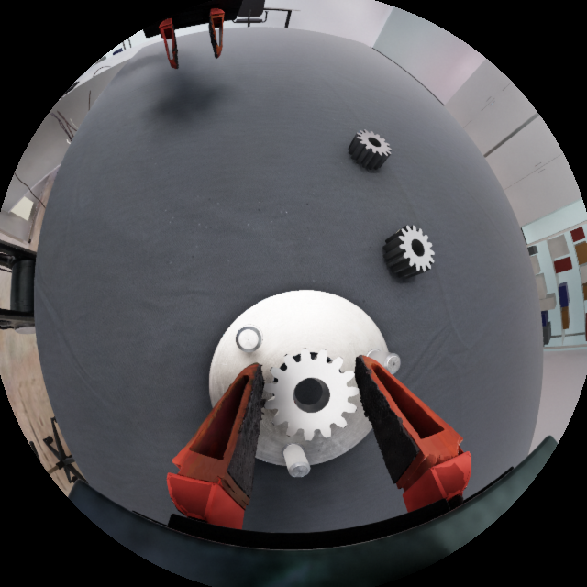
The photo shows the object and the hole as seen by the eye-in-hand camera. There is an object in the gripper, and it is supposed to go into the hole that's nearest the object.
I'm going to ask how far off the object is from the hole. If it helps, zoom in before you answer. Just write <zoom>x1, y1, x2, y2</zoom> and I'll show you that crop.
<zoom>210, 270, 390, 450</zoom>
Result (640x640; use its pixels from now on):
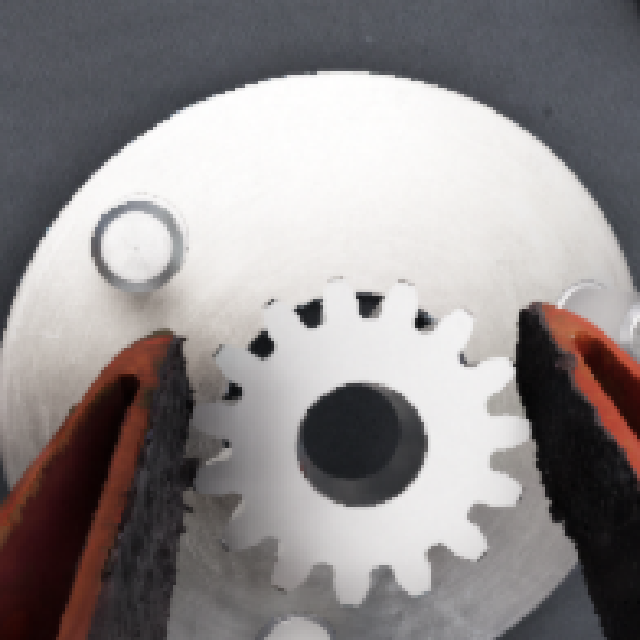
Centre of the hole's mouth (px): [353, 419]
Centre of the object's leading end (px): [350, 431]
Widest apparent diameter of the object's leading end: 274 px
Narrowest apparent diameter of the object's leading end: 261 px
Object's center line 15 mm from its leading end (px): [356, 438]
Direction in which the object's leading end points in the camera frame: [0.02, 0.39, 0.92]
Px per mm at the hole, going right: 5.0
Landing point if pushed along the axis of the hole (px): [312, 387]
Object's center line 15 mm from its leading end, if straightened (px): [377, 462]
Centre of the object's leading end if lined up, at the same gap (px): [400, 468]

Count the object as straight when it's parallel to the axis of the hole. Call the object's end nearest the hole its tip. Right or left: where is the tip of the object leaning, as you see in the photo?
right

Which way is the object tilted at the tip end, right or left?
Right

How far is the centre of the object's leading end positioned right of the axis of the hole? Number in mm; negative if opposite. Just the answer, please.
-8.1

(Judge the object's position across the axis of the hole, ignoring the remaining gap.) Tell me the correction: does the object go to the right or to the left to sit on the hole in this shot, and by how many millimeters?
To the right, 8.1 millimeters

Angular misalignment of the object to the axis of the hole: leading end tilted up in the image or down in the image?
Down

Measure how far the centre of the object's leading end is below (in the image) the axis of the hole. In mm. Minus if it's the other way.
-7.1
